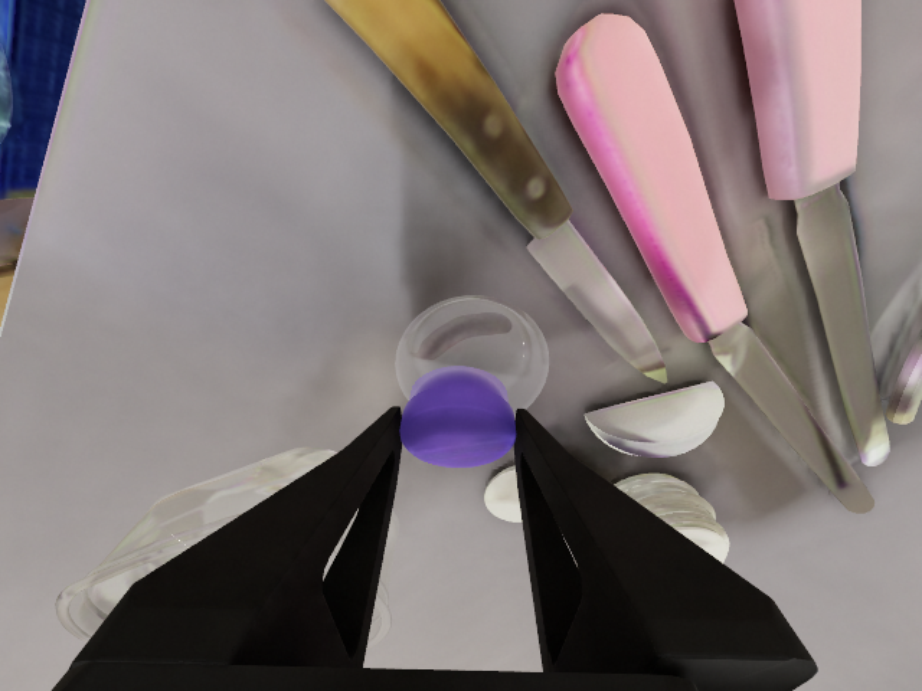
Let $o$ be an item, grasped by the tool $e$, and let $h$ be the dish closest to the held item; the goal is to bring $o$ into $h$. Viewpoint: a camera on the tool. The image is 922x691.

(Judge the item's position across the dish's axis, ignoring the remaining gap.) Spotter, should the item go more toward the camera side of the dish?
Yes
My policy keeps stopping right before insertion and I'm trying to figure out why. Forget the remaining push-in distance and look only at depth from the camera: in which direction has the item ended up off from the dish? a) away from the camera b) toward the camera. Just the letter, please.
a
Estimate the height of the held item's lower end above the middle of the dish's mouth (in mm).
6.5 mm
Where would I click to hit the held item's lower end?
(458, 398)
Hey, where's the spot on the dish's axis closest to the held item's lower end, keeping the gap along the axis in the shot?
(472, 377)
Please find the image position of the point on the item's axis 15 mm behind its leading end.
(457, 432)
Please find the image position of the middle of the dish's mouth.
(472, 368)
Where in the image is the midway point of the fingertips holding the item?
(458, 420)
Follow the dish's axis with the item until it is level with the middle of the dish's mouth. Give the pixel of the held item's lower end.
(458, 389)
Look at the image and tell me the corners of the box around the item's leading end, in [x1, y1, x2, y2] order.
[410, 366, 507, 425]
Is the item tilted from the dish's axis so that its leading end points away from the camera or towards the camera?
Towards
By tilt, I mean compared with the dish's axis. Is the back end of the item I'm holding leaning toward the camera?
No.
